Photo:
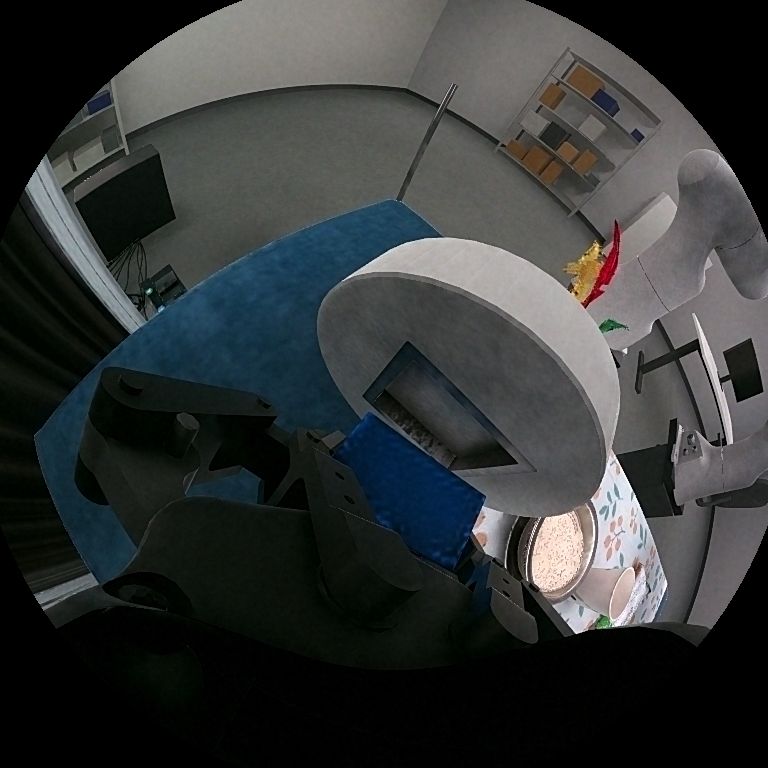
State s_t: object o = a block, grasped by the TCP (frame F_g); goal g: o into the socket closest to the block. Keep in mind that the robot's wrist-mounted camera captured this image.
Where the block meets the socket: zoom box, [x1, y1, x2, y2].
[310, 250, 610, 550]
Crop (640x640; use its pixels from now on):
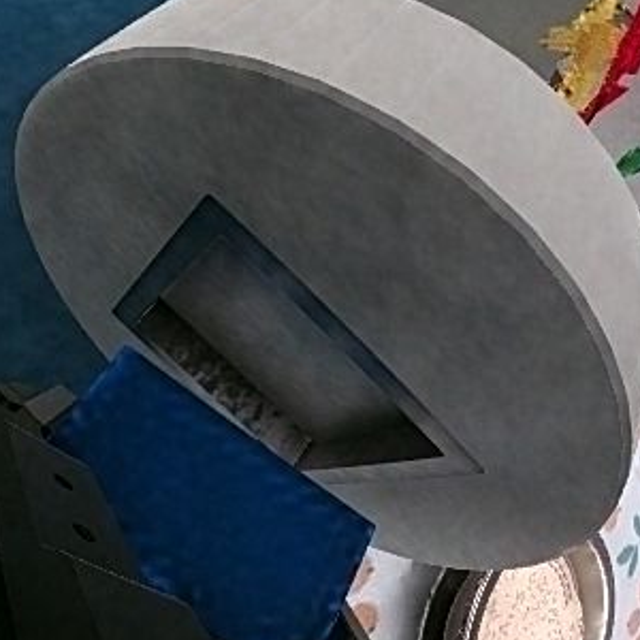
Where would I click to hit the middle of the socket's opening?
(267, 381)
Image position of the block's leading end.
(196, 479)
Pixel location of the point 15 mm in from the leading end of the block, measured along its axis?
(164, 530)
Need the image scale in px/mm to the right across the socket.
4.2
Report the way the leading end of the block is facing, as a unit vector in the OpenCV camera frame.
[0.51, -0.62, 0.60]
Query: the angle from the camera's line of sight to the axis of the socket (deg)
65.3 degrees
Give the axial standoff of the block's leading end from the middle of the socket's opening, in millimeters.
27.0 mm
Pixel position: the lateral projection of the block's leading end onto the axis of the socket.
(199, 469)
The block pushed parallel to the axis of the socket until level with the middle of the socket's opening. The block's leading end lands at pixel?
(261, 397)
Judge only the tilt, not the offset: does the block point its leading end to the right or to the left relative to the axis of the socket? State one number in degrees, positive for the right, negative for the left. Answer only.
-6.2
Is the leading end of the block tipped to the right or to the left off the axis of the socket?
left
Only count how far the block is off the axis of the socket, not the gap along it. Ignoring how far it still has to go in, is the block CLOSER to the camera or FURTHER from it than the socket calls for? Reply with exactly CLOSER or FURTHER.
FURTHER
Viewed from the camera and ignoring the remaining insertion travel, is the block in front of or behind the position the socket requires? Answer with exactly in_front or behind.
behind
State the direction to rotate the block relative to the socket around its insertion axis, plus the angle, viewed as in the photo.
clockwise, 6.2°
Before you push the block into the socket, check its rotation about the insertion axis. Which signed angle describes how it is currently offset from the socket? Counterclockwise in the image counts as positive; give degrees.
+6.2°
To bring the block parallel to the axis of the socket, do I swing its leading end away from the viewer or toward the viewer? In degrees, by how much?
toward, 10.4 degrees
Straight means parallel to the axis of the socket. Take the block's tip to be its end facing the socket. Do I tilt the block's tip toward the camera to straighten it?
Yes.
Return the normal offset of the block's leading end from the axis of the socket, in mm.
10.0 mm
